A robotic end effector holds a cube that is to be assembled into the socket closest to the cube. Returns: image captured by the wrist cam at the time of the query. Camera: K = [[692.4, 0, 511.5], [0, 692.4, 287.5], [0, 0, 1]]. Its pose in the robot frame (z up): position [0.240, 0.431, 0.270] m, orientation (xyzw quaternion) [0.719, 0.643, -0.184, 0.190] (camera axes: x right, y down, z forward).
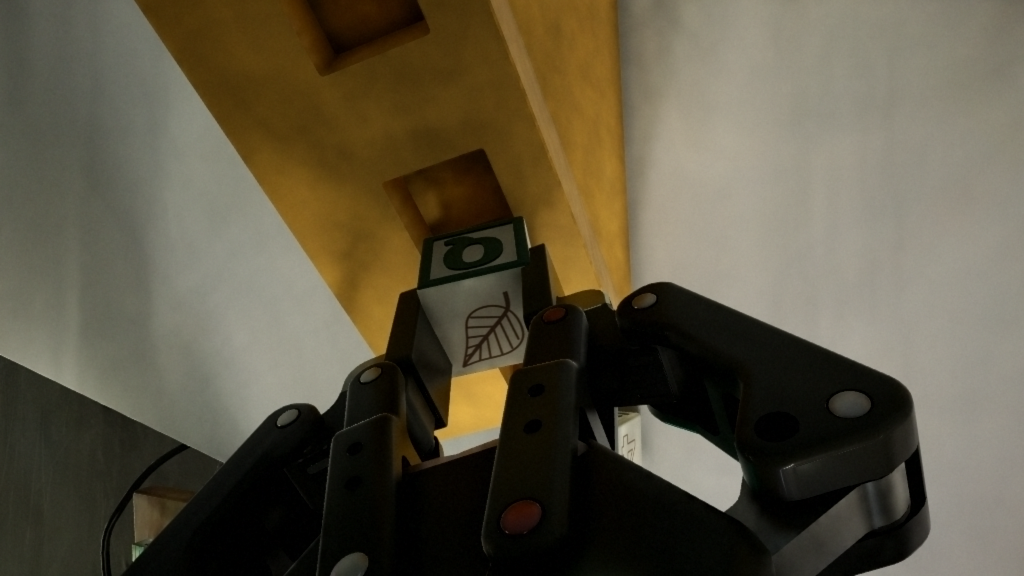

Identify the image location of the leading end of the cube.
[484, 269]
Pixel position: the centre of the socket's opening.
[453, 211]
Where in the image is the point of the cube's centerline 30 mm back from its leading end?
[487, 324]
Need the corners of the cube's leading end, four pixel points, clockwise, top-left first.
[421, 237], [523, 213], [544, 300], [449, 321]
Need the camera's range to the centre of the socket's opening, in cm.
21.4 cm
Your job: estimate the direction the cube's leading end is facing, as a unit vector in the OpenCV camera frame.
[-0.05, -0.50, 0.86]
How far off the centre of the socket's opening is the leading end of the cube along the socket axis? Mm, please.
14 mm
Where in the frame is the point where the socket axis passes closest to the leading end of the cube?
[449, 235]
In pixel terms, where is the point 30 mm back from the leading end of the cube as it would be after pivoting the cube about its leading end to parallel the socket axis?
[478, 335]
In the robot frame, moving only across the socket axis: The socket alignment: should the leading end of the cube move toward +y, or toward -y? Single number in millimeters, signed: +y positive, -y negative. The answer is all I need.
-4
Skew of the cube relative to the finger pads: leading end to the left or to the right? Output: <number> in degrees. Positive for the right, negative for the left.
0
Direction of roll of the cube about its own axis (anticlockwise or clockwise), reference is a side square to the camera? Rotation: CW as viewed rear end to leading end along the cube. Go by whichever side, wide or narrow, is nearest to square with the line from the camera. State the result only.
Anticlockwise
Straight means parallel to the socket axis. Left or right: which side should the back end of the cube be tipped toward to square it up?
Left
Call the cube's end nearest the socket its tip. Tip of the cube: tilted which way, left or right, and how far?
3° to the left
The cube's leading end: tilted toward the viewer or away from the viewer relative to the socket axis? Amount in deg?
Away, 8°
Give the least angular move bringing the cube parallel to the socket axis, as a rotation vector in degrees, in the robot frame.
[4, 4, -6]
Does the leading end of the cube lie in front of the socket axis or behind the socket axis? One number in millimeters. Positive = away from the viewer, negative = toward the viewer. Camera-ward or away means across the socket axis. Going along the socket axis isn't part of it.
10
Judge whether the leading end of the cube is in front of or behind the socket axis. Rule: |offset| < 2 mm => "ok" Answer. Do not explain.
Behind
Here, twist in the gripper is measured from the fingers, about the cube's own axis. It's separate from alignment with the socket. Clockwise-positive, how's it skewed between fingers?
+8°
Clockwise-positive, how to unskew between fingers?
-8°
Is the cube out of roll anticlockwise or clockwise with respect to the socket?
Clockwise
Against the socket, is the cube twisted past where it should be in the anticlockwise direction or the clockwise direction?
clockwise
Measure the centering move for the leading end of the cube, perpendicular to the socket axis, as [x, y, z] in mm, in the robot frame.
[-10.6, -4.0, 10.8]
